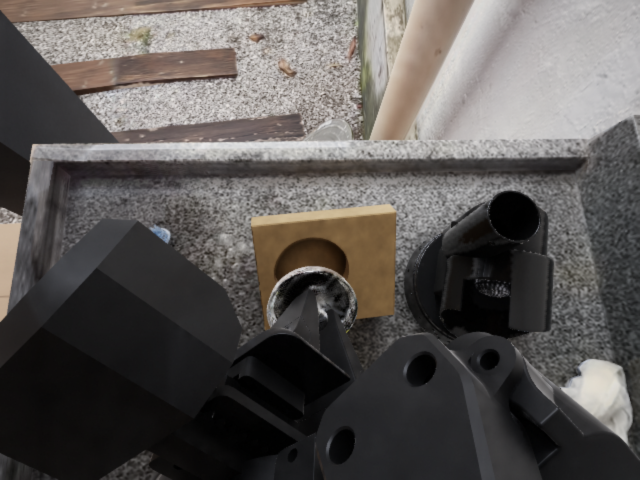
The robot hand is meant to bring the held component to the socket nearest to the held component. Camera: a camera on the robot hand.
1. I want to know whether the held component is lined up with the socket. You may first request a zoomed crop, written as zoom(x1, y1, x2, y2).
zoom(190, 200, 410, 420)
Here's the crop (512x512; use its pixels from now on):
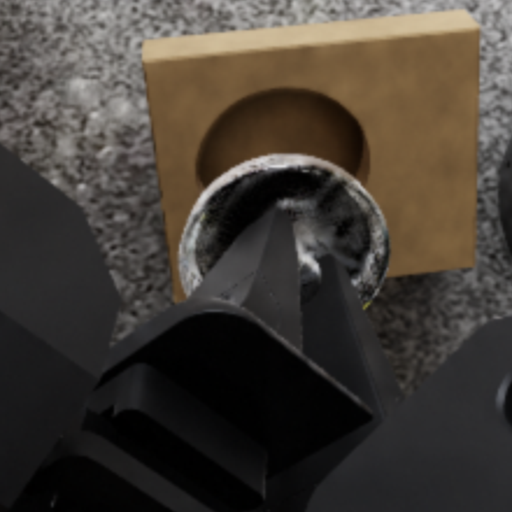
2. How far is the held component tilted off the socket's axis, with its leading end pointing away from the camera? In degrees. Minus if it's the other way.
-0.6
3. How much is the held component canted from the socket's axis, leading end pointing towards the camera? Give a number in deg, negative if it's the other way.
+0.6
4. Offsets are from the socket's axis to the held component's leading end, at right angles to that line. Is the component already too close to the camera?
Yes
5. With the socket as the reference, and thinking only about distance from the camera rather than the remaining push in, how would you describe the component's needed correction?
Further from the camera
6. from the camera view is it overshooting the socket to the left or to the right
to the left
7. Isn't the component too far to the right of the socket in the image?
No
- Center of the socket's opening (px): [283, 168]
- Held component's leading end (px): [282, 239]
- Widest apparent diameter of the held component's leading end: 196 px
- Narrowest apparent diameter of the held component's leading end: 166 px
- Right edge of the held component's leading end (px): [377, 217]
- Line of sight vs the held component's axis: 32.9°
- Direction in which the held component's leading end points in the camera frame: [-0.13, -0.39, 0.91]
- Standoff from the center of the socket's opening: 44.8 mm
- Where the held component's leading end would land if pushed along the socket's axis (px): [263, 149]
